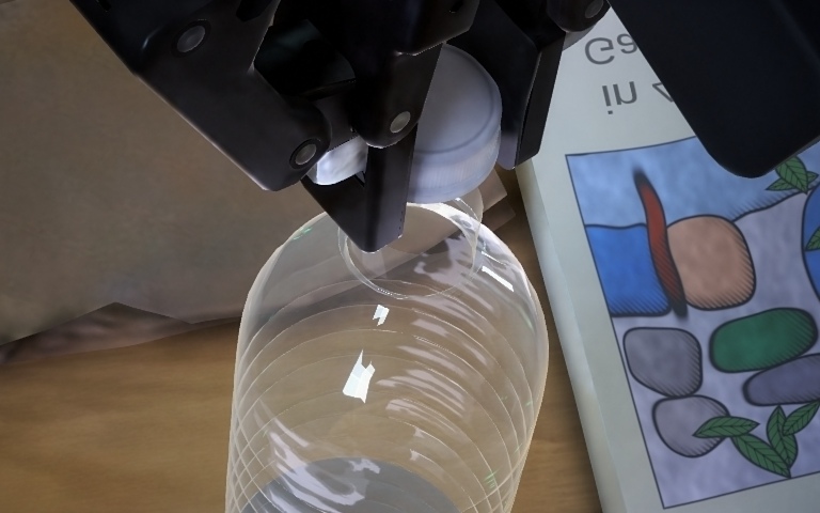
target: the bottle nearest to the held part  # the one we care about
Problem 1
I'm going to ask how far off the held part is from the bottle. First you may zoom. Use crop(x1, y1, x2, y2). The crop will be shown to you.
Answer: crop(260, 50, 610, 400)
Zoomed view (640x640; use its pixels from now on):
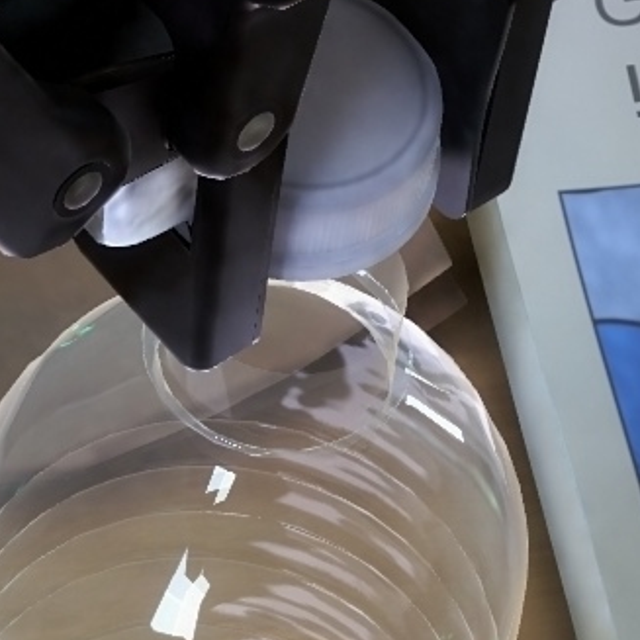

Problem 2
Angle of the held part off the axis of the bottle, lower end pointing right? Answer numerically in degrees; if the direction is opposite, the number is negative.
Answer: 1

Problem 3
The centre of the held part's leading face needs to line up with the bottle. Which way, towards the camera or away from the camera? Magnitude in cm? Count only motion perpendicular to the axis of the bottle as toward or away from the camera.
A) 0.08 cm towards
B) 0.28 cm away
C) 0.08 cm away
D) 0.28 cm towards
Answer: D

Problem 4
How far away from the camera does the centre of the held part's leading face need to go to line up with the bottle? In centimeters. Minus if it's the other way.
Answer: -0.28

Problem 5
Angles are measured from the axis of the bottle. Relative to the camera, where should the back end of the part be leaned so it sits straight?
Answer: Away from the camera

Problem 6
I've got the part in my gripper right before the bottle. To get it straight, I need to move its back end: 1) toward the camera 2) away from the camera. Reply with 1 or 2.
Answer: 2

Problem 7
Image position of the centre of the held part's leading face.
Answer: (291, 161)

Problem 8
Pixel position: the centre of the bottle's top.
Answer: (278, 339)

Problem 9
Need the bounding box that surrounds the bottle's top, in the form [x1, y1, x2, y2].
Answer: [143, 233, 413, 449]

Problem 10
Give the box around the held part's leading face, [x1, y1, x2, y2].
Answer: [144, 44, 437, 283]

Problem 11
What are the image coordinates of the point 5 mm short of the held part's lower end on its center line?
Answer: (295, 130)

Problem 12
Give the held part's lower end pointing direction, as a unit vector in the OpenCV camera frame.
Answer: [-0.09, 0.54, 0.84]

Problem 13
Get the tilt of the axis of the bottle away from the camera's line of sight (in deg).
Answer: 38

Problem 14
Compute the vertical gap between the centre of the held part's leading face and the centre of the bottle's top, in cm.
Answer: 2.40

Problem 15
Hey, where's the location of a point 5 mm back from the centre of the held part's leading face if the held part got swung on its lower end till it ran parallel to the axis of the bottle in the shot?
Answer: (297, 127)

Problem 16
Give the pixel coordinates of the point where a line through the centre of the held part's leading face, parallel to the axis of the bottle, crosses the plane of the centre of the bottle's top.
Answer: (264, 314)
